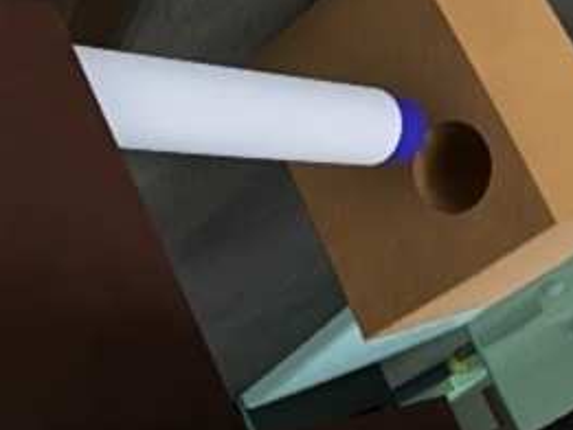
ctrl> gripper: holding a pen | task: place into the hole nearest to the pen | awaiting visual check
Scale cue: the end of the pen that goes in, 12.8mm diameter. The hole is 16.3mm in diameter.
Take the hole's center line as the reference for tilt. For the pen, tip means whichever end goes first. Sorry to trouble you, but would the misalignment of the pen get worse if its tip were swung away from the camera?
No
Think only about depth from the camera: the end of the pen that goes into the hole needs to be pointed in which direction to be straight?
Away from the camera
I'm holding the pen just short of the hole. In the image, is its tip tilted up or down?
Down
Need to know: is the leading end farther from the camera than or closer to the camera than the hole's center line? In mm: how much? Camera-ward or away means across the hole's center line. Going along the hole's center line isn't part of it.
5.4 mm farther
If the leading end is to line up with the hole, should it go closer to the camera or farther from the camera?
closer
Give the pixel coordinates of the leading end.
[401, 129]
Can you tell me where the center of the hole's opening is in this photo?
[451, 167]
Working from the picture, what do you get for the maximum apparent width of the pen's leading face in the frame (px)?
65
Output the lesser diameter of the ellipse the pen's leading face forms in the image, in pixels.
50
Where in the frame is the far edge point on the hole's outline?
[413, 169]
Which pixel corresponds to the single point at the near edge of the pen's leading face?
[427, 127]
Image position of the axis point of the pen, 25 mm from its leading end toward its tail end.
[304, 119]
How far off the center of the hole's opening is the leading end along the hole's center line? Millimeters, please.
7.8 mm
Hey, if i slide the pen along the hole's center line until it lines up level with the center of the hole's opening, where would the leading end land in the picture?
[424, 129]
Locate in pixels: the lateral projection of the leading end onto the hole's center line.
[429, 169]
